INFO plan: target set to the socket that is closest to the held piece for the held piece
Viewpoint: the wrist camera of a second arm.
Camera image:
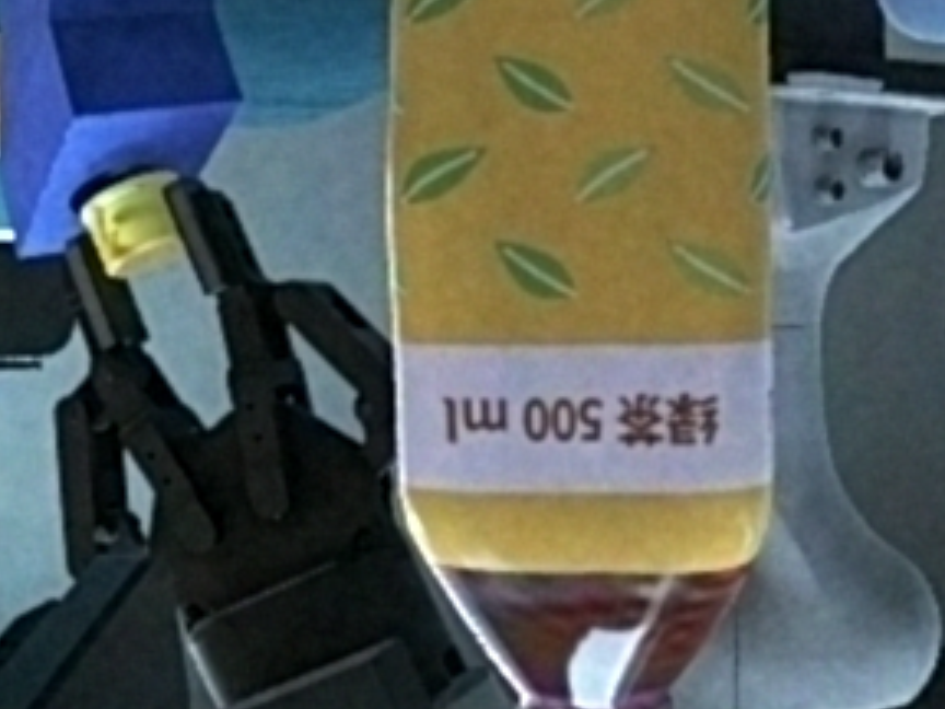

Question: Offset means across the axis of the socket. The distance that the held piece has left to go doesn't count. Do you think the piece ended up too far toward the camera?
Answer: Yes
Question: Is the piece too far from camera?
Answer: No
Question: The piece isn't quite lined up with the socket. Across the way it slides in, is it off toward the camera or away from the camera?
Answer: toward
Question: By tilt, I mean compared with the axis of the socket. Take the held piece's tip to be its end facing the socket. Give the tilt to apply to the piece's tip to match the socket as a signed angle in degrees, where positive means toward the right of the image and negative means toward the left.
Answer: +5°
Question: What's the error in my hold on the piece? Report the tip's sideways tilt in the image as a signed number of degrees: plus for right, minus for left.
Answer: -5°
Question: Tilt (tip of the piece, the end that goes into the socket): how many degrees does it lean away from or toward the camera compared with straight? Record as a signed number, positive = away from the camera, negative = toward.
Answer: -8°
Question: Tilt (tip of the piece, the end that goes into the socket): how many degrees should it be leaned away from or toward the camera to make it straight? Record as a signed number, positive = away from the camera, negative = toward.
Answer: 8°
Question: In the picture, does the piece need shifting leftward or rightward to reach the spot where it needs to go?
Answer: It needs shifting leftward.
